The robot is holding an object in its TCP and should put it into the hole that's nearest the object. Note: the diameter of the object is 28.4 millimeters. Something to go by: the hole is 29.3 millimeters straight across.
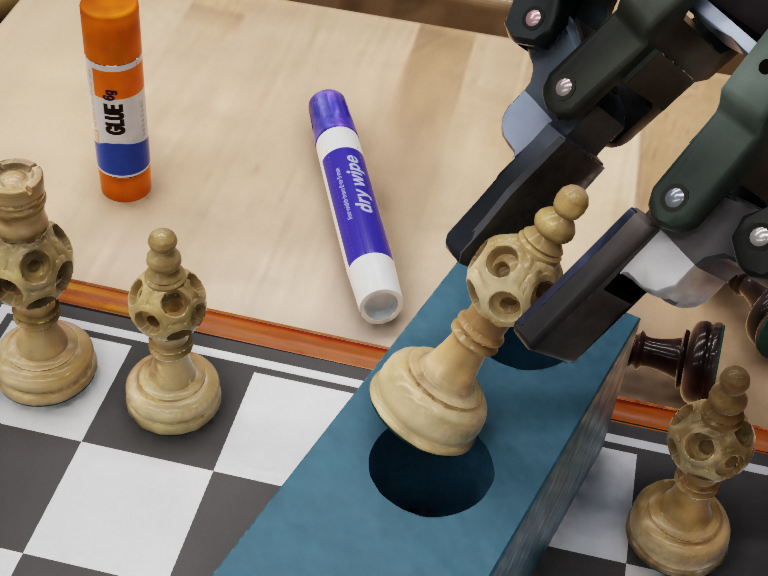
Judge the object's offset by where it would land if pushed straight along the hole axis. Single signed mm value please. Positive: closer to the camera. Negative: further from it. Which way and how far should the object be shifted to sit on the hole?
9
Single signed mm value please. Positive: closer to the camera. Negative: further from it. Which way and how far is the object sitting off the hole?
-9
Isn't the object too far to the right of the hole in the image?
No
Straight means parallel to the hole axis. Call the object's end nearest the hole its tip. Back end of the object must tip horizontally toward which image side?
Left
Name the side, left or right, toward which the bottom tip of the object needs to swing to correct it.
right
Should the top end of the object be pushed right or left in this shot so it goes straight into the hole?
Left.
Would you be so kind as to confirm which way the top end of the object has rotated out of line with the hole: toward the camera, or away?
Away
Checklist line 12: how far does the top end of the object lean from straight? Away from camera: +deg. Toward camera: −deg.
14°
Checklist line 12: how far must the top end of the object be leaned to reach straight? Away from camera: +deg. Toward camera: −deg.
-14°
